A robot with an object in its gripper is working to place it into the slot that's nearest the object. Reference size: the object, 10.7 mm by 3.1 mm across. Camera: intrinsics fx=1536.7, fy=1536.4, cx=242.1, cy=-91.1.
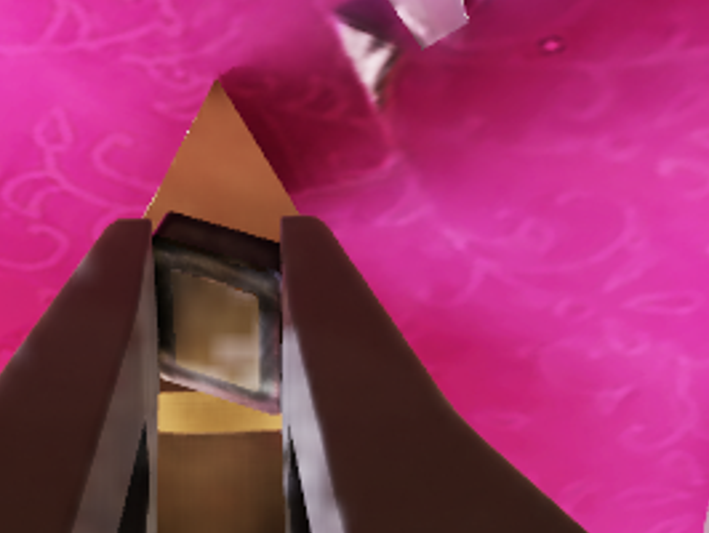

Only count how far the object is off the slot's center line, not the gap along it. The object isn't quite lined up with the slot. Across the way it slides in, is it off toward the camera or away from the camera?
away
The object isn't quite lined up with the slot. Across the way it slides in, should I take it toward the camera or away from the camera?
toward
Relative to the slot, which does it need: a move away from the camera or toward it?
toward
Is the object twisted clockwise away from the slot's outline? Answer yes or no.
Yes
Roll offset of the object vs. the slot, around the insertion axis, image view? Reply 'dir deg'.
cw 25
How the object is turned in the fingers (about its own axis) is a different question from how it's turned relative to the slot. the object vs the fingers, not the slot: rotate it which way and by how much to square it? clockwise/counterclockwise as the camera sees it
counterclockwise, 23°
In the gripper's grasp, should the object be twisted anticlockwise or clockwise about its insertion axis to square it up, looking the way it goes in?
Anticlockwise
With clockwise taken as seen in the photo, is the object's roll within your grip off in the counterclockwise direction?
No
